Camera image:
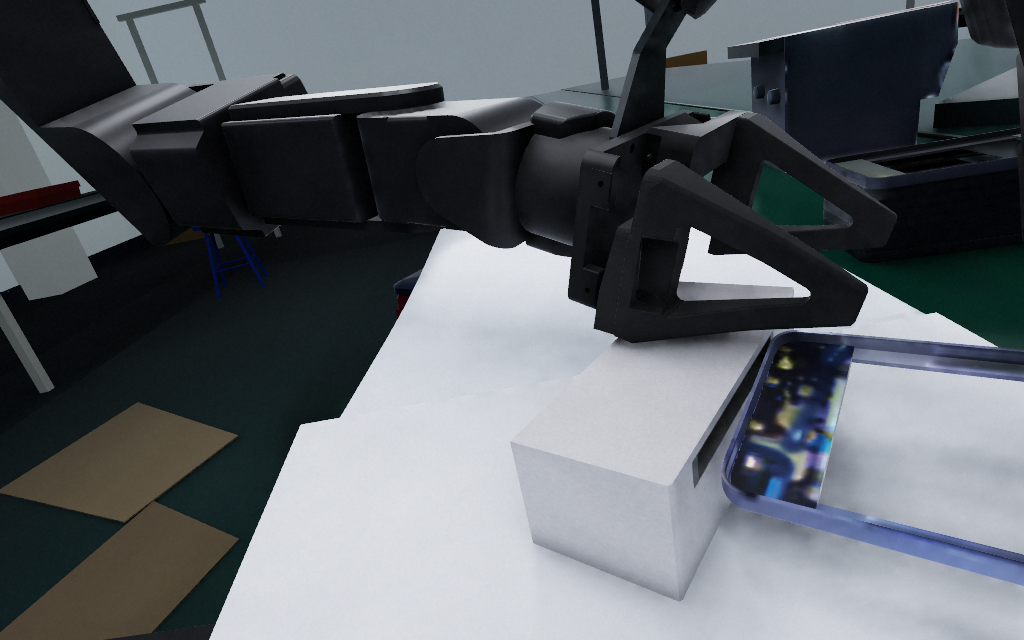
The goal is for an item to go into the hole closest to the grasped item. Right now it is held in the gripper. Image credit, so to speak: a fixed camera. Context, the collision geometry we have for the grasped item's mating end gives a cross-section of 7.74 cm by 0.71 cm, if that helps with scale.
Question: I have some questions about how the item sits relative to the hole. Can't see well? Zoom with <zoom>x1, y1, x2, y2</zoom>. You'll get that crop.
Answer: <zoom>560, 130, 1020, 590</zoom>
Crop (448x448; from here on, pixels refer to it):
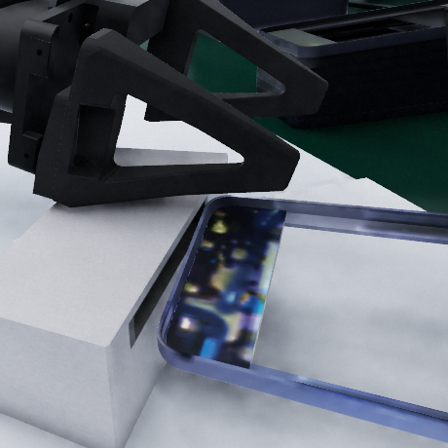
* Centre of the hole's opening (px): (175, 260)
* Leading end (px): (183, 267)
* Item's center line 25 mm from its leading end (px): (267, 281)
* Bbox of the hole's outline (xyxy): [133, 199, 205, 340]
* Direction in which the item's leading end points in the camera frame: [-0.80, -0.09, 0.59]
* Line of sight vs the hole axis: 75 deg
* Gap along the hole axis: 3 mm
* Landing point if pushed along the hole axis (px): (174, 265)

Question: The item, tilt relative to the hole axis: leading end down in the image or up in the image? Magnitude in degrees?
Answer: 0 deg

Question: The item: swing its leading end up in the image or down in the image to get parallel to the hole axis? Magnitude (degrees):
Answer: 0 deg

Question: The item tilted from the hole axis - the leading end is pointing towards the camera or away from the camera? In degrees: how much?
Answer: 1 deg towards

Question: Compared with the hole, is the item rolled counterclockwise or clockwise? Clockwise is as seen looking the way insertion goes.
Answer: Counterclockwise

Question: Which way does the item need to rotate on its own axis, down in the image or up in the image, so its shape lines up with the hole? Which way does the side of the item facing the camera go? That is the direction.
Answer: Up
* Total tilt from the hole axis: 1 deg
